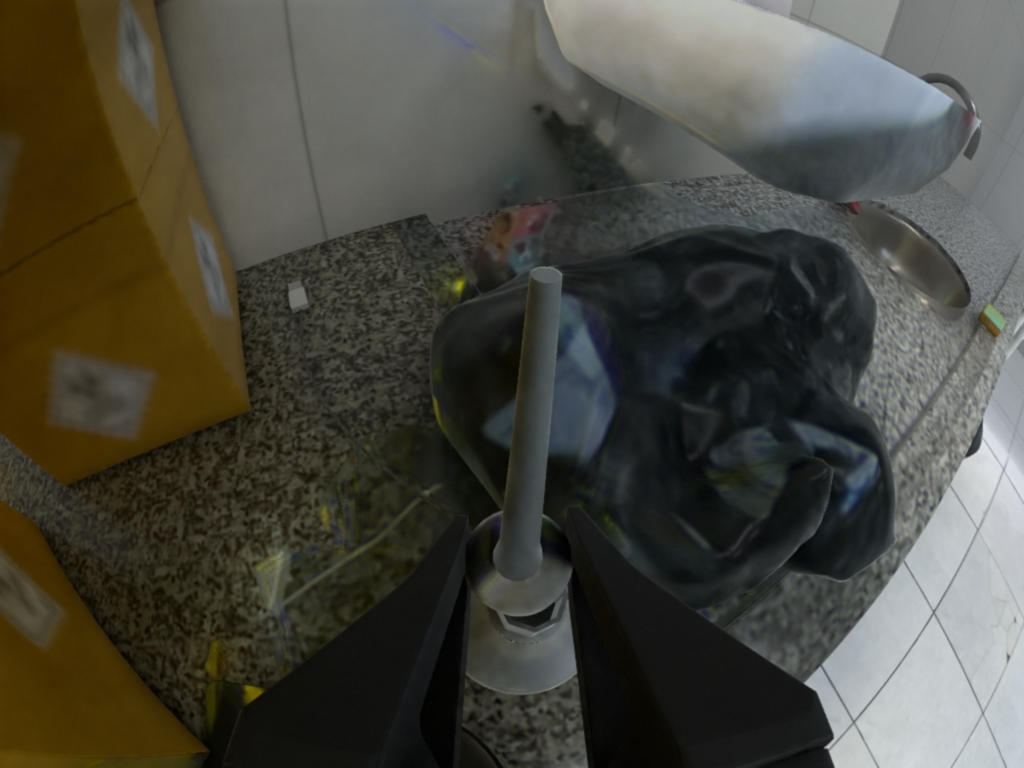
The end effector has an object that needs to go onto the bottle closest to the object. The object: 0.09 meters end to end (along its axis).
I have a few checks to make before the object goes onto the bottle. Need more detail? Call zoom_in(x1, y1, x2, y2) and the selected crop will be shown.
zoom_in(330, 400, 620, 690)
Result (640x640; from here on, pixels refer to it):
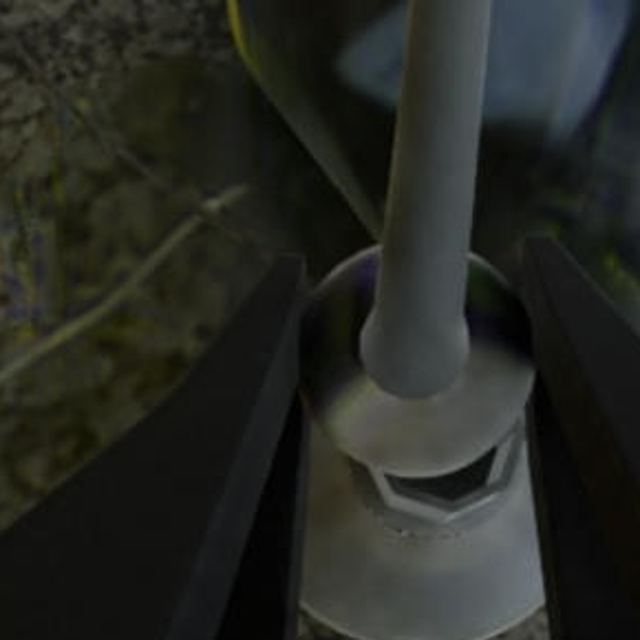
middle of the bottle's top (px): (447, 436)
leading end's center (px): (416, 375)
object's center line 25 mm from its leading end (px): (414, 345)
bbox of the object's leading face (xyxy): [312, 275, 521, 477]
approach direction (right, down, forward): [-0.07, 0.59, 0.80]
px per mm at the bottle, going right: 8.0
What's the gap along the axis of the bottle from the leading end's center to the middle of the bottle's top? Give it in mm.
Can't tell exactly from nearly end-on: roughly 1 to 15 mm. A side view would help.
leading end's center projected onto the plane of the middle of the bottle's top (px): (412, 388)
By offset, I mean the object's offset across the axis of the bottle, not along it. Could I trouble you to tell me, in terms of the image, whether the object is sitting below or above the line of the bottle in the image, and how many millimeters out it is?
Above, 6 mm
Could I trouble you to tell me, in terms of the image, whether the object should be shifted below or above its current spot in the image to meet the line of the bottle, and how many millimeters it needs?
Below, 6 mm
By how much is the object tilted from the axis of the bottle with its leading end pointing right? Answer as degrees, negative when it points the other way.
5
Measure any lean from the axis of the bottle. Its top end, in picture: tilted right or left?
left
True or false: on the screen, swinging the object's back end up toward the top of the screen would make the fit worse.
False
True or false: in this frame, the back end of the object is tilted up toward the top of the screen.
False
